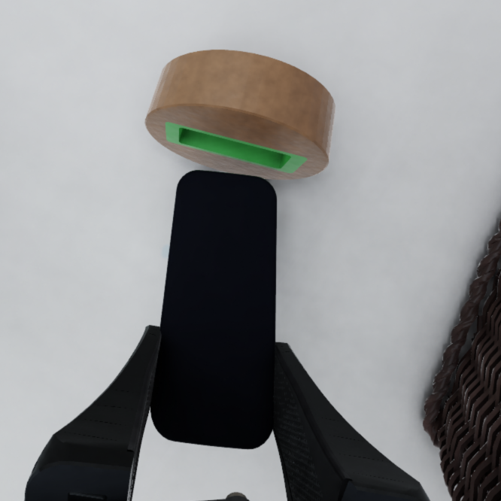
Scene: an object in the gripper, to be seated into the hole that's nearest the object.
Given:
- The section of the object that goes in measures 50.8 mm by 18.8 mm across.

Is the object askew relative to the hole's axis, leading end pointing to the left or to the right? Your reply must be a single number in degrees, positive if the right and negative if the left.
-9

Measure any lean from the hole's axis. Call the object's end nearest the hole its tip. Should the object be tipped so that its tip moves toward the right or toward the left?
Its tip should move toward the right.

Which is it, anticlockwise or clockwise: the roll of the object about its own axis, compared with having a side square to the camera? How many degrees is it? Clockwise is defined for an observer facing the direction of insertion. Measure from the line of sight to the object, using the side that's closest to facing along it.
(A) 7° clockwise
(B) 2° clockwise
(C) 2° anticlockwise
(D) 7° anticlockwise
A

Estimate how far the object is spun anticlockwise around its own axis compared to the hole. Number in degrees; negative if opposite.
-1

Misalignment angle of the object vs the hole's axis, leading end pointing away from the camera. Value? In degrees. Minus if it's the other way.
1

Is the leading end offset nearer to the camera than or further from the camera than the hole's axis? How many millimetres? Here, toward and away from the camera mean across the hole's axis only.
14 mm further

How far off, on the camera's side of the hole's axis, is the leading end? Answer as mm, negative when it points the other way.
-14
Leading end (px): (226, 176)
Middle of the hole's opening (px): (231, 149)
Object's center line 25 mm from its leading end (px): (222, 224)
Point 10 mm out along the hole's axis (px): (227, 167)
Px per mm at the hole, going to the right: 2.0
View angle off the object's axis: 75°
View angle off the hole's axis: 71°
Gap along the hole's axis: 11 mm
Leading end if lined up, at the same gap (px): (227, 169)
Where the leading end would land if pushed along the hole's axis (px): (230, 157)
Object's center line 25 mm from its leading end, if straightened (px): (215, 223)
